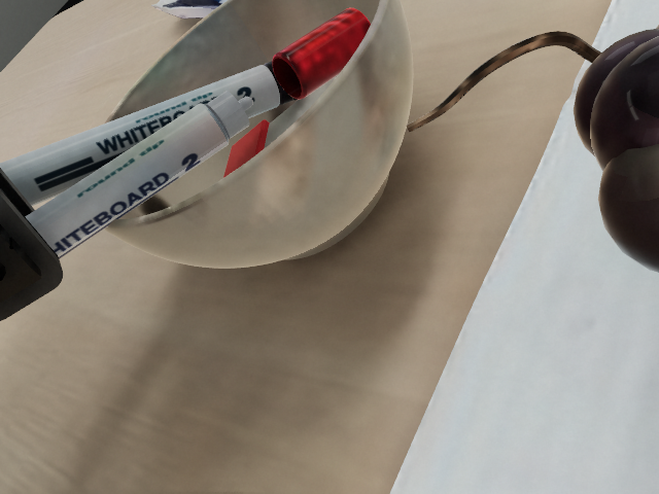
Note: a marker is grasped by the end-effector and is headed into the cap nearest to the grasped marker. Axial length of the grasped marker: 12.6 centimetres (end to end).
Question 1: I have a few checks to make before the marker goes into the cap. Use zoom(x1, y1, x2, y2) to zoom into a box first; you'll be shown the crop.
zoom(80, 0, 300, 220)
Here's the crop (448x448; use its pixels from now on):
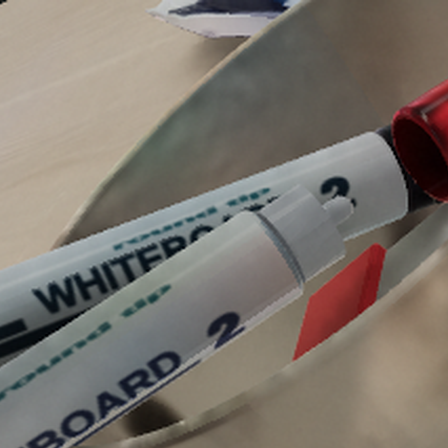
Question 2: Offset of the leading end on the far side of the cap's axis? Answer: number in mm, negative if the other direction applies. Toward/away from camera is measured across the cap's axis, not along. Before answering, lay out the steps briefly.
Leading end at [350, 201], cap at [422, 159]
Gap along the axis ≈ 13.1 mm
Pushed straight in, it lands at [420, 155]
Its miss has a component of 0.3 px closer to the camera
Scale that way ≈ 3.03 px/mm
Offset = 0.3 / 3.03 = 0.1 mm
=> -0.1
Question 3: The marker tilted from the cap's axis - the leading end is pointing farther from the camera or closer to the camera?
Closer
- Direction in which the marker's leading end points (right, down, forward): [0.78, -0.59, 0.21]
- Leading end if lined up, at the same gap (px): [352, 205]
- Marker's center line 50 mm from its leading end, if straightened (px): [42, 404]
